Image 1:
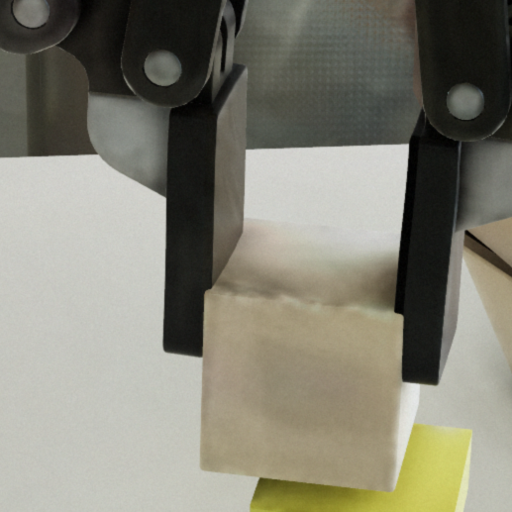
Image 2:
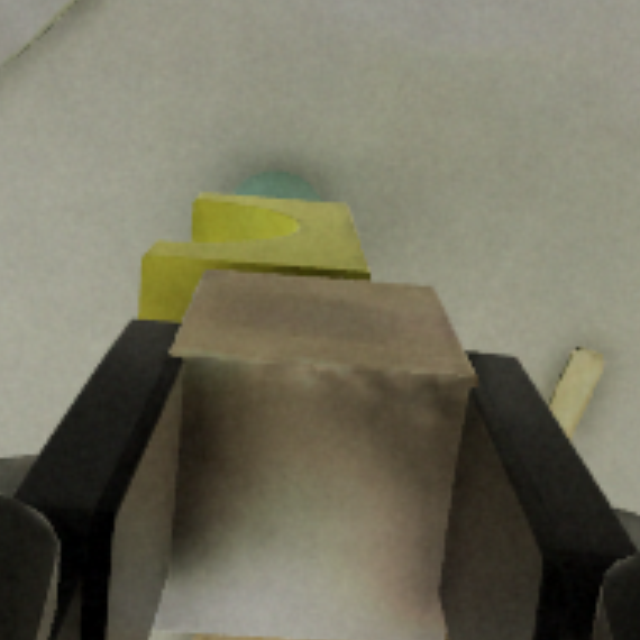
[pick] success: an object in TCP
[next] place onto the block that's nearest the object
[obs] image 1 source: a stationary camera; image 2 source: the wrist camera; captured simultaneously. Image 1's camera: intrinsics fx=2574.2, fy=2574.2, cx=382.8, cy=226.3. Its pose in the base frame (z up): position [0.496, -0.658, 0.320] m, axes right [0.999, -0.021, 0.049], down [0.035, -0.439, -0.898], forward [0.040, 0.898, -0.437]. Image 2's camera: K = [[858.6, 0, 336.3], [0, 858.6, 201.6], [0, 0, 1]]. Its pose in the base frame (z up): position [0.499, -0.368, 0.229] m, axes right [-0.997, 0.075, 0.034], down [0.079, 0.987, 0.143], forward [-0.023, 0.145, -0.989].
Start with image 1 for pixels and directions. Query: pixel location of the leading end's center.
(311, 438)

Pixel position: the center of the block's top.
(364, 466)

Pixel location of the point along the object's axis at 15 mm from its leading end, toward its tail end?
(316, 346)

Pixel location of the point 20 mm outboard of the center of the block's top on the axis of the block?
(370, 347)

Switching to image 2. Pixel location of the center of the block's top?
(249, 373)

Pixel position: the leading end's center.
(310, 384)

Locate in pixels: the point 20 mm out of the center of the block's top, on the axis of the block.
(236, 437)

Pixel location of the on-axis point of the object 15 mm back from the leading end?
(311, 440)

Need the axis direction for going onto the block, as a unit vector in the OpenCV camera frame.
[-0.03, -0.14, 0.99]

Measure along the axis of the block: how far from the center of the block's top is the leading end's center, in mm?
4.1 mm

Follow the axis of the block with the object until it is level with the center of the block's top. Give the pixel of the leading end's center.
(310, 373)

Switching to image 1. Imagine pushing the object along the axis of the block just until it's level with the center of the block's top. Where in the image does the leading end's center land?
(310, 461)

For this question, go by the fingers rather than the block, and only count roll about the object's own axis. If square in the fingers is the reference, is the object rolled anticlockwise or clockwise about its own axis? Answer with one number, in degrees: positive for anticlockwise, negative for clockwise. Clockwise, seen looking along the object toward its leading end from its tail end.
1

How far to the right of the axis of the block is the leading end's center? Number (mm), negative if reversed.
-7.9

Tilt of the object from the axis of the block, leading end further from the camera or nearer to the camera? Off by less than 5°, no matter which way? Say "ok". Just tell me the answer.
ok

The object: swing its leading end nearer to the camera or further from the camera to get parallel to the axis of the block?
further

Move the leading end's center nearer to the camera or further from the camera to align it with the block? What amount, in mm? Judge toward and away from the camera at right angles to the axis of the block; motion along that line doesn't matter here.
nearer, 0.5 mm

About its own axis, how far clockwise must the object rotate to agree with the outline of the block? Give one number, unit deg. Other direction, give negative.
0

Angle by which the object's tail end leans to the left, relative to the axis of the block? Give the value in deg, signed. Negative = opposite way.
0

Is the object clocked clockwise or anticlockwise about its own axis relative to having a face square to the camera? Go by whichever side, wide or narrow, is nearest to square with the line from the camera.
clockwise

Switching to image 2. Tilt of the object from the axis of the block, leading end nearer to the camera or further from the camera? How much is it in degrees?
nearer, 3°
